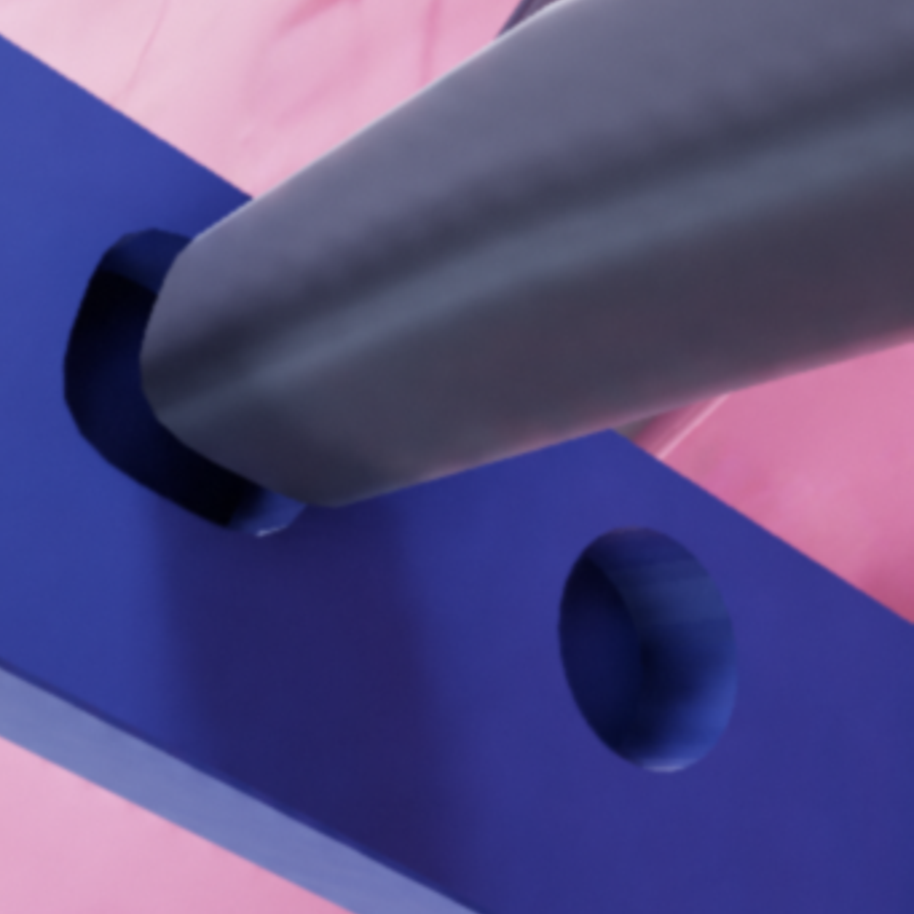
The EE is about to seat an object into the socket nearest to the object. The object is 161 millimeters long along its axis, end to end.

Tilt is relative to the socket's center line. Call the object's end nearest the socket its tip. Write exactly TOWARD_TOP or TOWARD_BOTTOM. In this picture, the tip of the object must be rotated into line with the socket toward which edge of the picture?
TOWARD_TOP

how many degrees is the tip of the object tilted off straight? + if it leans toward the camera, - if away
-8°

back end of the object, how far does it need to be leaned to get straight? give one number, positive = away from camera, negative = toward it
+8°

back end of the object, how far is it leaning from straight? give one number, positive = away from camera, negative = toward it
-8°

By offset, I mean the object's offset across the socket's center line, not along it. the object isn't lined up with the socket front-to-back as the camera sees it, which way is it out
back, away from the camera

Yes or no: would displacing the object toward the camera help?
Yes

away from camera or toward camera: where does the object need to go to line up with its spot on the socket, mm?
toward camera, 4 mm
